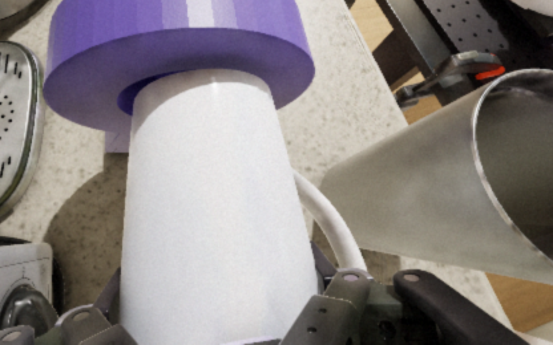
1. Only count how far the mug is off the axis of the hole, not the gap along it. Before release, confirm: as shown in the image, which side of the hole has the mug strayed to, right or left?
Right
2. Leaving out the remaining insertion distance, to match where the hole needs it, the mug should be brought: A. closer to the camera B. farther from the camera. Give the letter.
B
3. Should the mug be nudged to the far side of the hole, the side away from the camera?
Yes
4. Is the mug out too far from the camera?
No
